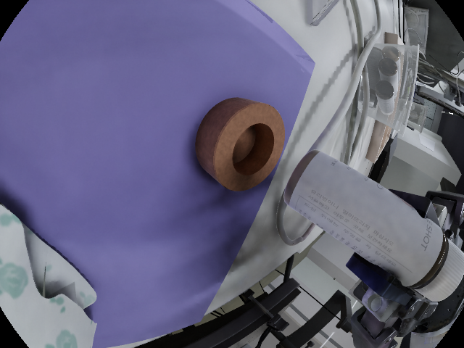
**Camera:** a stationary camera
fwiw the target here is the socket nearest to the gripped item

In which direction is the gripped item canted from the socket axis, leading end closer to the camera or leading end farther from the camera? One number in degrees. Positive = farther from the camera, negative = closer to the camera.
-9
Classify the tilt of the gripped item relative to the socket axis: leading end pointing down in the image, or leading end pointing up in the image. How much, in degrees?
1° up
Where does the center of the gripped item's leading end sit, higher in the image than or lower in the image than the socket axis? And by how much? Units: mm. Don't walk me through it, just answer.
0 mm
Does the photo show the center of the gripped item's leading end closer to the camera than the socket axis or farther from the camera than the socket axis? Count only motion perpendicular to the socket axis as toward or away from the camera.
Farther
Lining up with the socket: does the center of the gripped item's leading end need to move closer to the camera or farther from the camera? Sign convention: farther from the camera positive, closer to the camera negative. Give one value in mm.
-2
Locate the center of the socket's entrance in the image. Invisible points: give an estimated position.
[255, 150]
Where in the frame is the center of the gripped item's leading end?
[299, 175]
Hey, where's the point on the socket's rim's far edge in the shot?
[269, 158]
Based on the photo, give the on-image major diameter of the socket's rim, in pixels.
56
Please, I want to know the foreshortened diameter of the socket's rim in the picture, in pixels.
37
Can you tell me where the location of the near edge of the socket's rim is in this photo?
[236, 140]
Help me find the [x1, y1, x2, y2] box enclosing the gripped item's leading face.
[281, 147, 314, 201]
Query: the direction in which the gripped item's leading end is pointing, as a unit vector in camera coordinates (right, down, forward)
[-0.68, -0.48, 0.56]
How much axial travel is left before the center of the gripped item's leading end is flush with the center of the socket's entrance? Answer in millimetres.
24 mm
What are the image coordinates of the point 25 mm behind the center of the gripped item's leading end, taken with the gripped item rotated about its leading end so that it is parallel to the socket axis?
[355, 209]
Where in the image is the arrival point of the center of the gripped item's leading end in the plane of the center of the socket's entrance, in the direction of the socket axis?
[257, 152]
